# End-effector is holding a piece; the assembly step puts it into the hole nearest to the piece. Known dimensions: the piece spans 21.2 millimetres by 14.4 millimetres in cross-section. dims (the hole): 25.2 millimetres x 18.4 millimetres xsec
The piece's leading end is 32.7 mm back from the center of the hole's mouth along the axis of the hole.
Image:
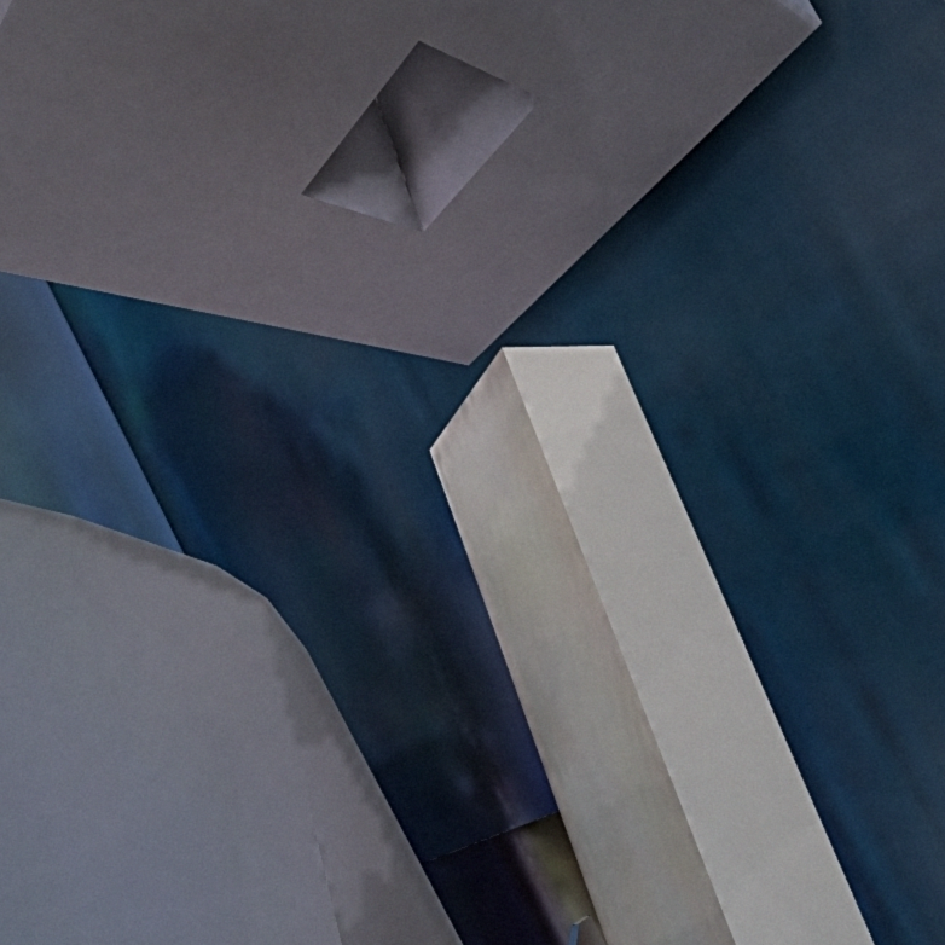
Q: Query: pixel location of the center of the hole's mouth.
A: (421, 146)

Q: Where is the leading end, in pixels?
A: (518, 396)

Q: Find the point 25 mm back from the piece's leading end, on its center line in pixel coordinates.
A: (595, 591)

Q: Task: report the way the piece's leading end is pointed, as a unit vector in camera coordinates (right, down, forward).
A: [-0.36, -0.86, 0.35]

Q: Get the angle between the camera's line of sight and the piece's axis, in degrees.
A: 62.3

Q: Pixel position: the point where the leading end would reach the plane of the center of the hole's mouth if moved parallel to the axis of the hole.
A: (439, 182)

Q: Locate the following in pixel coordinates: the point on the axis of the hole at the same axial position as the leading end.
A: (502, 368)

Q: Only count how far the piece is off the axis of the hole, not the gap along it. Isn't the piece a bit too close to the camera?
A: No

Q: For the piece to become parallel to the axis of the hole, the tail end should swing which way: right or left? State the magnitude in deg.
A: 1.1° left

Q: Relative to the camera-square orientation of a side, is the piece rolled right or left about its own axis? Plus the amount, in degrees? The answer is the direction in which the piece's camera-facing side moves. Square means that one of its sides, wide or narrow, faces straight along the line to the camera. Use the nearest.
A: 35.4° right

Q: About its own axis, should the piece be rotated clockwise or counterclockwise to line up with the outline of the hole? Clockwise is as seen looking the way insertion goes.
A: clockwise

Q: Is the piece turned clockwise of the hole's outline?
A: No.

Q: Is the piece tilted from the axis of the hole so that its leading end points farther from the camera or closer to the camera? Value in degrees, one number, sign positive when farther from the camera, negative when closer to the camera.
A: -1.3

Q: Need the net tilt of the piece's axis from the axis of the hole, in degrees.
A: 1.7
